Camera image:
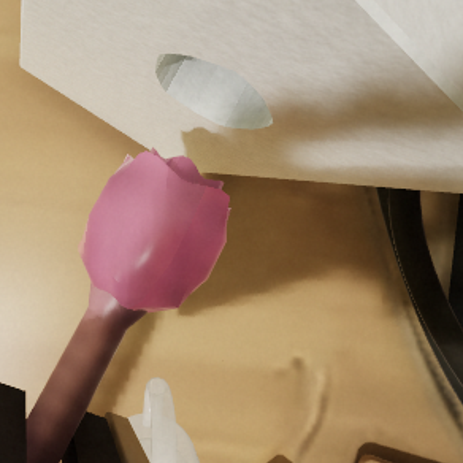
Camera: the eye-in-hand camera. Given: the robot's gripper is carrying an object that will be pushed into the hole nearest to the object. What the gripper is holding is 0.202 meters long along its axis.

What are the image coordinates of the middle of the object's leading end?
[187, 166]
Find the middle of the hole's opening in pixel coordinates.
[209, 95]
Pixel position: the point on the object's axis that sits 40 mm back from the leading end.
[60, 406]
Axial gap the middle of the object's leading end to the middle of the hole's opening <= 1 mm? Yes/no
No
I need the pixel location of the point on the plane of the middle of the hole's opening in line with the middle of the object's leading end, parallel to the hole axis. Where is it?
[221, 102]
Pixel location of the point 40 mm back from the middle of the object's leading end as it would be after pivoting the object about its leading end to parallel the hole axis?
[58, 407]
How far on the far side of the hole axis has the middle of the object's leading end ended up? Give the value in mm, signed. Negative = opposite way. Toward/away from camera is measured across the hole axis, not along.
0.3
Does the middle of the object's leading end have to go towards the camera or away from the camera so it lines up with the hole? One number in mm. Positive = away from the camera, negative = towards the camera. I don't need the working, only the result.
-0.3
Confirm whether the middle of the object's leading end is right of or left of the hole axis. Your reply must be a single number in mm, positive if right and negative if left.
2.2
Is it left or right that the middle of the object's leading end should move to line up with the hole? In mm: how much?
Left, 2.2 mm
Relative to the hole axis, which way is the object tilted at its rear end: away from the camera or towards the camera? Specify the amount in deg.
Away, 1°
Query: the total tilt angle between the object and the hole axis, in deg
1°
